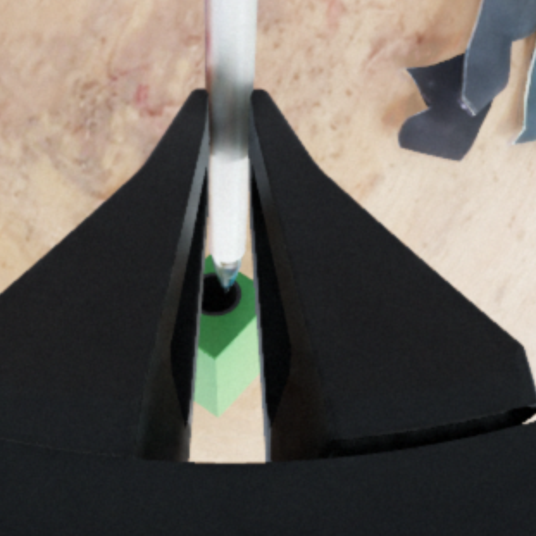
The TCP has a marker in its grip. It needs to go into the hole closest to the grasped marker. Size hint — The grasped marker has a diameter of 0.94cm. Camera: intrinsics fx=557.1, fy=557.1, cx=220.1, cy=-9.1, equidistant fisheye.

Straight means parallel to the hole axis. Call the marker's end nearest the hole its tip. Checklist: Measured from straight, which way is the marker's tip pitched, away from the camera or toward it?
The tip is pitched 4° away from the camera.

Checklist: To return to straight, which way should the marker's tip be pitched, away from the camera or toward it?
The tip should be pitched 4° toward the camera.

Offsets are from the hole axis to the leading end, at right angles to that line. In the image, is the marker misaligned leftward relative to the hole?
No
